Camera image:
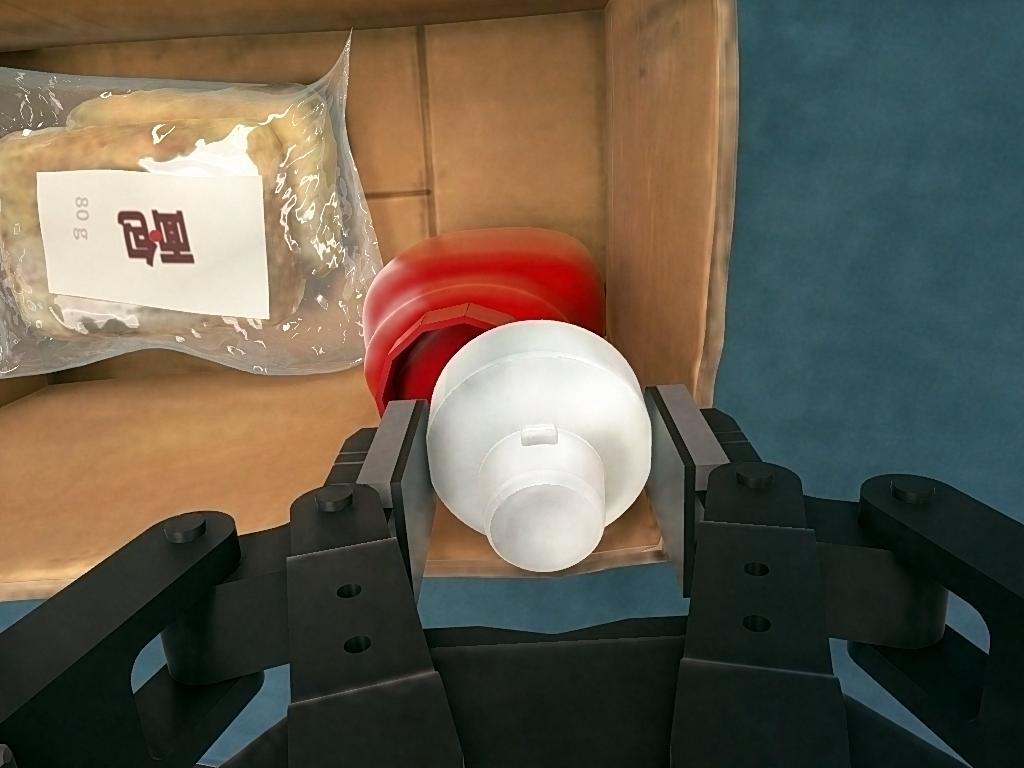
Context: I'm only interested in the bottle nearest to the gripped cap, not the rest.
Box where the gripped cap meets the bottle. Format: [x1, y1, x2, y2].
[220, 110, 840, 730]
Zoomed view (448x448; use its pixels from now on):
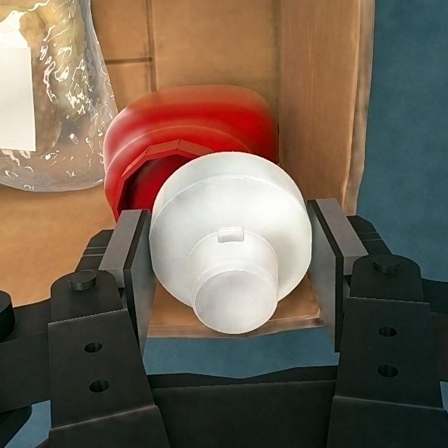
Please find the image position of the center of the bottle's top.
[175, 211]
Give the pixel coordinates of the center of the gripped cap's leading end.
[228, 220]
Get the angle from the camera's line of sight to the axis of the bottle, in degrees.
19°
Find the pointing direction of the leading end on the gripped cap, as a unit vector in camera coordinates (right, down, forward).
[-0.01, -0.48, 0.88]
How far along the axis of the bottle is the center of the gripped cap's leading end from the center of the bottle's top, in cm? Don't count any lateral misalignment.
0.62 cm
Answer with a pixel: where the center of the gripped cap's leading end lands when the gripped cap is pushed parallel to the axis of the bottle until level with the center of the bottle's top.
[228, 213]
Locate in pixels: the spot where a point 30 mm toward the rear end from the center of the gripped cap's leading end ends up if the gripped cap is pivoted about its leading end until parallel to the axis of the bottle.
[228, 264]
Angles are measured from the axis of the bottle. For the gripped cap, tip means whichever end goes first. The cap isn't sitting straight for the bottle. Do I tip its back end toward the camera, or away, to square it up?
Toward
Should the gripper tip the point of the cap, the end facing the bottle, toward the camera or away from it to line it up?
Away from it
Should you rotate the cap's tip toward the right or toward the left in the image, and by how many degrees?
Toward the right, 4°
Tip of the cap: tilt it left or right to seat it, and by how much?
Right by 4°
